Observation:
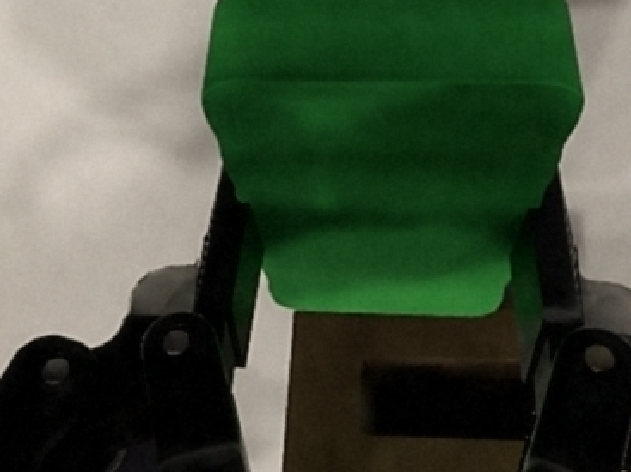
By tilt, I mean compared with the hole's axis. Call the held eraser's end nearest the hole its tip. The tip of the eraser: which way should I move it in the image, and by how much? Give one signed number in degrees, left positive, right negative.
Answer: -9°
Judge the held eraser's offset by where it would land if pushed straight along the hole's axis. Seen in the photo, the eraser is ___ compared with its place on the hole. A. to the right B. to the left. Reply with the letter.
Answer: B
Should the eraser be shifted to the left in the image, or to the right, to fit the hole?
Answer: It should be shifted to the right.
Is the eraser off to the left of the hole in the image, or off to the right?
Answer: It's off to the left.
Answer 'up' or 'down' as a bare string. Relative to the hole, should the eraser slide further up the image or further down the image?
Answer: down
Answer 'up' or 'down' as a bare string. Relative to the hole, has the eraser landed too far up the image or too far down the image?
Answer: up
